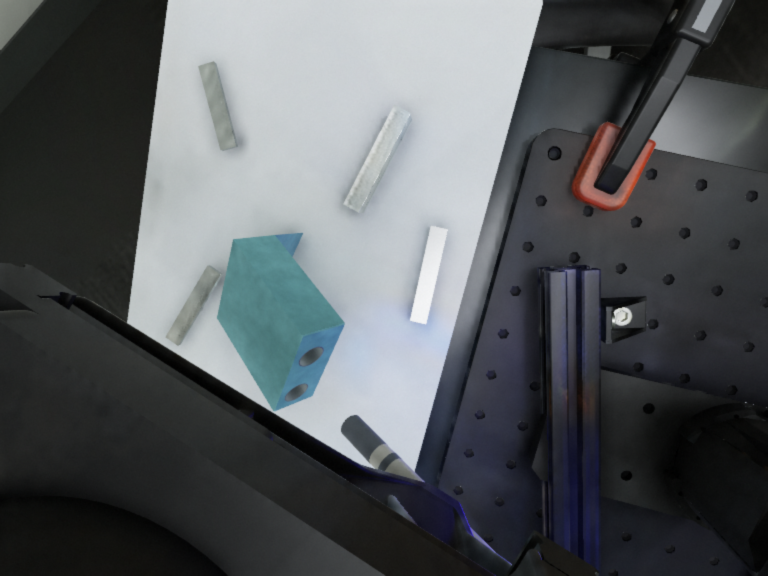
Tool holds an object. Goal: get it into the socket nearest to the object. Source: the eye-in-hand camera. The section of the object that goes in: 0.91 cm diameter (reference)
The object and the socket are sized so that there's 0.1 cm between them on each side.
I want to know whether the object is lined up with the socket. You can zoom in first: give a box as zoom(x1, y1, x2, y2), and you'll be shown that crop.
zoom(260, 300, 480, 520)
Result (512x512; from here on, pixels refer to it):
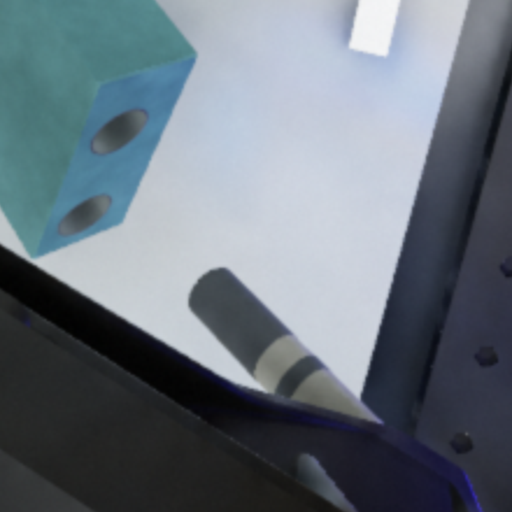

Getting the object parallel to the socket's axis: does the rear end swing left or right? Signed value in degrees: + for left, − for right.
+8

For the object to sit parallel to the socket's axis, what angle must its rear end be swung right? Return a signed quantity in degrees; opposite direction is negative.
-8

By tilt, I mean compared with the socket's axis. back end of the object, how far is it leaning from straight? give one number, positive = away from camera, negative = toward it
-16°

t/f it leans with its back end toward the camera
true

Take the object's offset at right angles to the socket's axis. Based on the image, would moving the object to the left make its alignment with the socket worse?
Yes

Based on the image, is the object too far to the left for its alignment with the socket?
Yes

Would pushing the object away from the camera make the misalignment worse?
Yes

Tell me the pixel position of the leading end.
(208, 288)

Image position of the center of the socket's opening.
(119, 131)

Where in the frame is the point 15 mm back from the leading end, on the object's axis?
(264, 345)

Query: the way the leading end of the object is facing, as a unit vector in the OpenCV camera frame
[-0.64, -0.41, 0.65]

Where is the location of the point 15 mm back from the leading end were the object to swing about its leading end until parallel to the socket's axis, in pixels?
(259, 362)

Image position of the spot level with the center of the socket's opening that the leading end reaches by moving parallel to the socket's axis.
(108, 145)
